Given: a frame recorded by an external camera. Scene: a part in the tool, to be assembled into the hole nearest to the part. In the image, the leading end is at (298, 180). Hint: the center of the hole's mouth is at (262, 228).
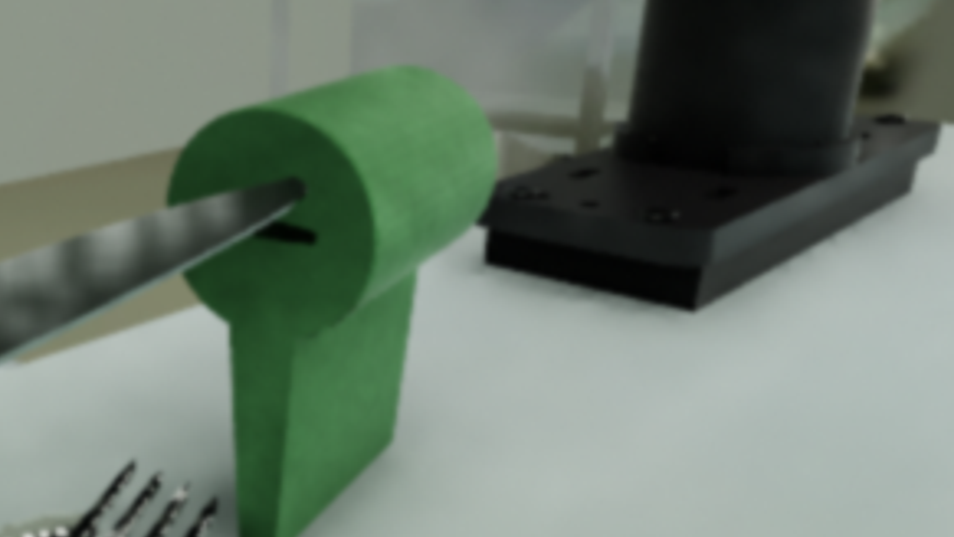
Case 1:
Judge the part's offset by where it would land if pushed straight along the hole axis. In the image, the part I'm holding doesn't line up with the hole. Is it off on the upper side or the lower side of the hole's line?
upper
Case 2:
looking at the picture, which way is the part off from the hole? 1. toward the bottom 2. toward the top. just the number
2
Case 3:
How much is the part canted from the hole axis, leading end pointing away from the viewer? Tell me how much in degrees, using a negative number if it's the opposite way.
-2
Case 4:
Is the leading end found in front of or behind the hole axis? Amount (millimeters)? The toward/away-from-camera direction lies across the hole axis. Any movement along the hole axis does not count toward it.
In front, 15.0 mm
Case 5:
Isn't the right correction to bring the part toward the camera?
No
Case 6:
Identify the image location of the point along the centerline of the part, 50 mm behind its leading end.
(39, 291)
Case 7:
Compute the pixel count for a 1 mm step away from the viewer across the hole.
5.6
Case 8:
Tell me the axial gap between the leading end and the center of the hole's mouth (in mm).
10.3 mm
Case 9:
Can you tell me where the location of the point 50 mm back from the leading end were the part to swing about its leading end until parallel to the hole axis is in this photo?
(49, 288)
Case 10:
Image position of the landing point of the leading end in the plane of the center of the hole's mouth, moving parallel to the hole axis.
(333, 165)
